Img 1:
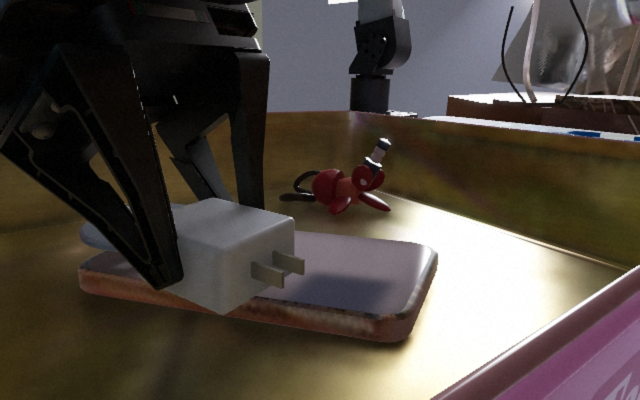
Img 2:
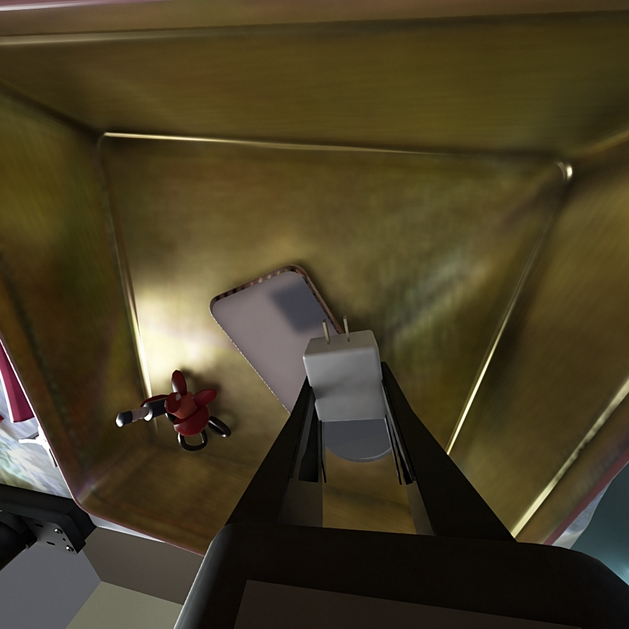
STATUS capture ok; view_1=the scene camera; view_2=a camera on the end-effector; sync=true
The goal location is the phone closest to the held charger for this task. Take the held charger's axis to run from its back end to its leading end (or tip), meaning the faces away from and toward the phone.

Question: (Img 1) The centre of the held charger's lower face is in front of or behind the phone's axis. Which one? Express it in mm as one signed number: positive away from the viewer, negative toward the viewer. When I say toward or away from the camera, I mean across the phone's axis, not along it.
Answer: -23
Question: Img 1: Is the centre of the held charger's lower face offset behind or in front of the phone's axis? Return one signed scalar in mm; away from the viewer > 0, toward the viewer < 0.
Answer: -23
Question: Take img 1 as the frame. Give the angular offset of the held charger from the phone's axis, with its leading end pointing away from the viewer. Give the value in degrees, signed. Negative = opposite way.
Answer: 0
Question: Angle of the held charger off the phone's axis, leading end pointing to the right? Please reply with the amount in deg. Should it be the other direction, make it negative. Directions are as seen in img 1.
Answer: +1
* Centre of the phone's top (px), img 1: [269, 255]
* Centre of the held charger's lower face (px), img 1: [218, 276]
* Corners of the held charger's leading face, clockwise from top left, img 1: [137, 280], [215, 246], [296, 272], [223, 318]
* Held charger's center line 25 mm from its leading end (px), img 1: [215, 218]
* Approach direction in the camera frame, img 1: [-0.03, 0.96, 0.29]
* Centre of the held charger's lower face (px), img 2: [345, 364]
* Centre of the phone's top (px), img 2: [302, 367]
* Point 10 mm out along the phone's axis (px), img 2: [299, 375]
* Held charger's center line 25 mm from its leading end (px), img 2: [345, 388]
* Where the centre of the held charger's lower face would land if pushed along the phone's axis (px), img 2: [345, 363]
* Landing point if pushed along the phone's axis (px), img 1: [219, 281]
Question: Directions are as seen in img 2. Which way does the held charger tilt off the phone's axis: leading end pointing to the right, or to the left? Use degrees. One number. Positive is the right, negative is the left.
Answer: -1
